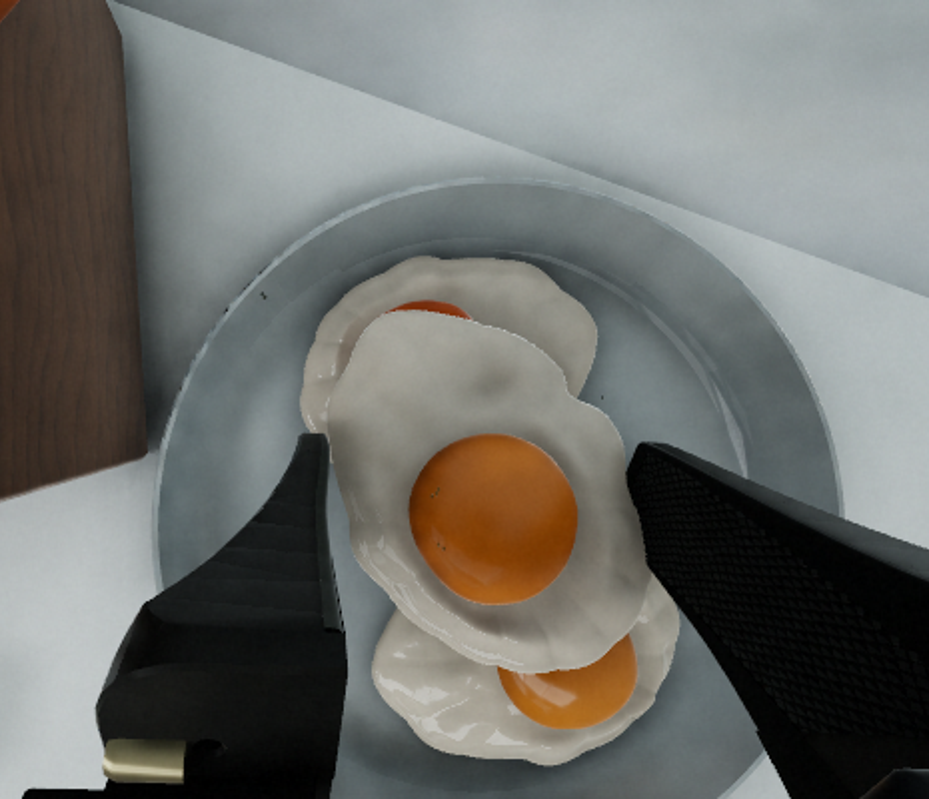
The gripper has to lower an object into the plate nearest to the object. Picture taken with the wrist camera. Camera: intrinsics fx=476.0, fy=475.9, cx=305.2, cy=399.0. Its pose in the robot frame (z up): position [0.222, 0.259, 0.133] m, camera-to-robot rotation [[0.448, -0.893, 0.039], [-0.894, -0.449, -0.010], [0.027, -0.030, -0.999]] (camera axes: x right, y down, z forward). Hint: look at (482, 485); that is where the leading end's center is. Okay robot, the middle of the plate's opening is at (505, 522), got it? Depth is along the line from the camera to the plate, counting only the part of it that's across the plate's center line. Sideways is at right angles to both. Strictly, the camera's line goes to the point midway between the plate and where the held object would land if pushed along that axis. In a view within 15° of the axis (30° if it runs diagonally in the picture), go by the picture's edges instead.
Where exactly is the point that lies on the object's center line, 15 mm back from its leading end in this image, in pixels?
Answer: (511, 488)

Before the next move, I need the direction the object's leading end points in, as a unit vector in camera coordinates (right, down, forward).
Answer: [-0.05, 0.13, 0.99]

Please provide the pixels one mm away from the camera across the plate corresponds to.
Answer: 3.9

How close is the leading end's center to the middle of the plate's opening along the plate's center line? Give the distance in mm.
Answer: 5 mm

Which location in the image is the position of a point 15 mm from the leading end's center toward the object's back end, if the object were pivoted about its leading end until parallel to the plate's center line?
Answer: (510, 495)

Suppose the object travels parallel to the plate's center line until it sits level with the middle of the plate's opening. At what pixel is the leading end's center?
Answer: (474, 482)

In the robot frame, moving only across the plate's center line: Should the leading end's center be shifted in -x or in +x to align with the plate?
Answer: -x

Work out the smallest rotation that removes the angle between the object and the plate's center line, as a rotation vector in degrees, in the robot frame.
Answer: [1, -6, 0]

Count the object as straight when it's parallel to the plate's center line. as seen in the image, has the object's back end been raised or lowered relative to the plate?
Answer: it's been raised.

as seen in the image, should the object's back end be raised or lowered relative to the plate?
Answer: it should be lowered.

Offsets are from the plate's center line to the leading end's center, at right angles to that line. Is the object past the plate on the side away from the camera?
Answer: No

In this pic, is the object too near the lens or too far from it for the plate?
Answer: Too near

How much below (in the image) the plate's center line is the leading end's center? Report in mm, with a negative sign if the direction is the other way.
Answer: -6

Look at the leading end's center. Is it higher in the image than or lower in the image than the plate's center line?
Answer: higher

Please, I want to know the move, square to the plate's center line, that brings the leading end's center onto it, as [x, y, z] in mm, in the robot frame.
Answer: [-5.8, -11.6, 0.0]

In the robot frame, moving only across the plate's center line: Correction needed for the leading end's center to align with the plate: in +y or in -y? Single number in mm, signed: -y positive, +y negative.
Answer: +12
